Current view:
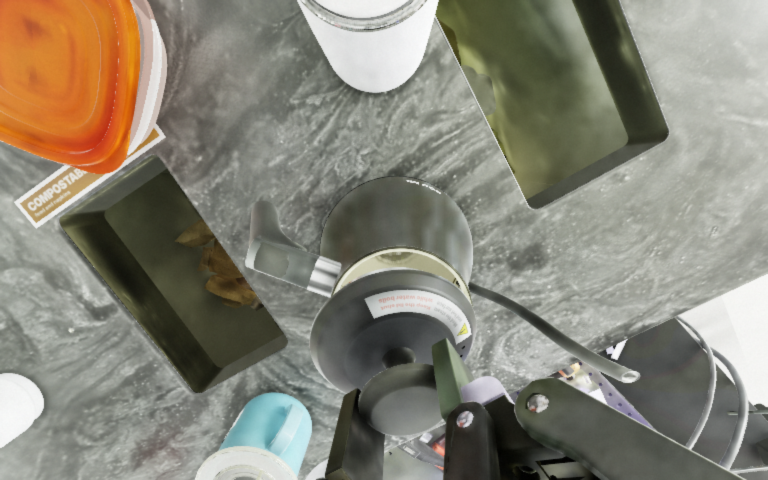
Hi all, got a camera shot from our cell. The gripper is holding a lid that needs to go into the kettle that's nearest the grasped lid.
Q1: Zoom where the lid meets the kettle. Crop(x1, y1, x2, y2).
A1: crop(240, 170, 550, 480)
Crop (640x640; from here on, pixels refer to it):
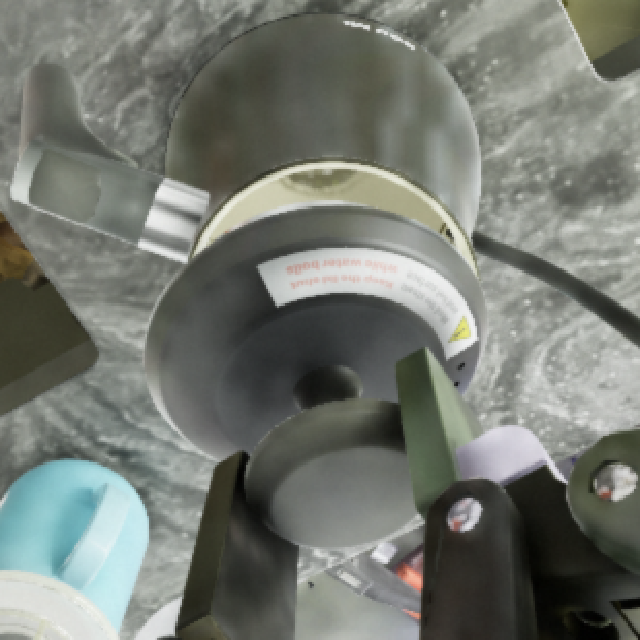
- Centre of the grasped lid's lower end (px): x=312, y=316
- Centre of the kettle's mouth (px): x=331, y=304
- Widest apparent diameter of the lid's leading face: 279 px
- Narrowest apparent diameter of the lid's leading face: 209 px
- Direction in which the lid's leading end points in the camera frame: [-0.13, -0.46, 0.88]
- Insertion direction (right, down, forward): [0.02, -0.21, 0.98]
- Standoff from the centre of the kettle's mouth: 14 mm
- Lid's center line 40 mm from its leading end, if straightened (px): x=313, y=419
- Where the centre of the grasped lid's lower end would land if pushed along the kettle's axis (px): x=312, y=291
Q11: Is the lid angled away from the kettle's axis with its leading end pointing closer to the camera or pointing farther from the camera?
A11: Closer
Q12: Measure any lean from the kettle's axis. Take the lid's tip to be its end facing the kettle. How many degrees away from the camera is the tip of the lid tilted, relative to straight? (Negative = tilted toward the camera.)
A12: -16°
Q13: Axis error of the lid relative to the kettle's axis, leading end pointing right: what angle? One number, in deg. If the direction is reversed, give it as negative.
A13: -8
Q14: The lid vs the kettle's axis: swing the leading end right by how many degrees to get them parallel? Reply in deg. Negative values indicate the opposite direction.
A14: +8
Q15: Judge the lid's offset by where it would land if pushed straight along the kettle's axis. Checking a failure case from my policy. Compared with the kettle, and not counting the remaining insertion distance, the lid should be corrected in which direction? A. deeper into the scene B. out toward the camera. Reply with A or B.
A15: A
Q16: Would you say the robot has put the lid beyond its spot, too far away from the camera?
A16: No
